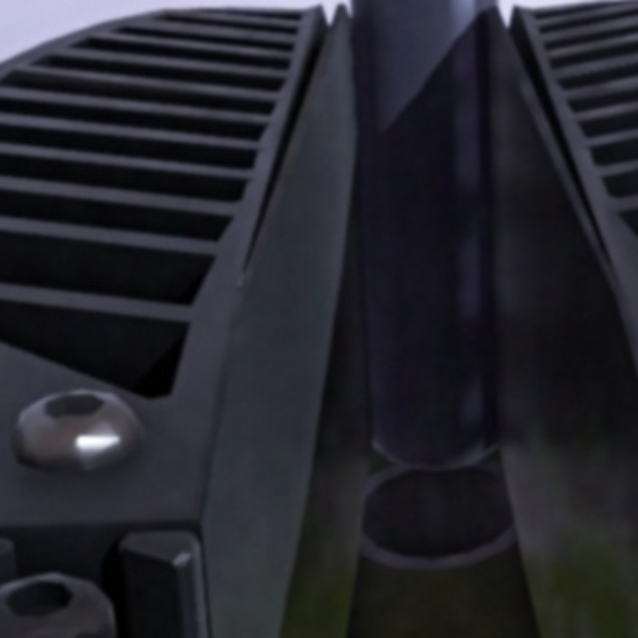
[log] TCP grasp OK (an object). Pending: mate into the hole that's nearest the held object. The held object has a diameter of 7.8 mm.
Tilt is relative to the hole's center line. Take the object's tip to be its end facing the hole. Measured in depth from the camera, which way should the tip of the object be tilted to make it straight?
Away from the camera
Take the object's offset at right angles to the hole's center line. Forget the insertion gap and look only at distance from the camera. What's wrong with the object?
Too far from the camera.
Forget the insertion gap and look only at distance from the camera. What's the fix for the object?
Move it toward the camera.
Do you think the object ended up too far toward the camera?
No
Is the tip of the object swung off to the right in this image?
No.
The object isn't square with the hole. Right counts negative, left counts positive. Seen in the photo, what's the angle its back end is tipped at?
-4.6°
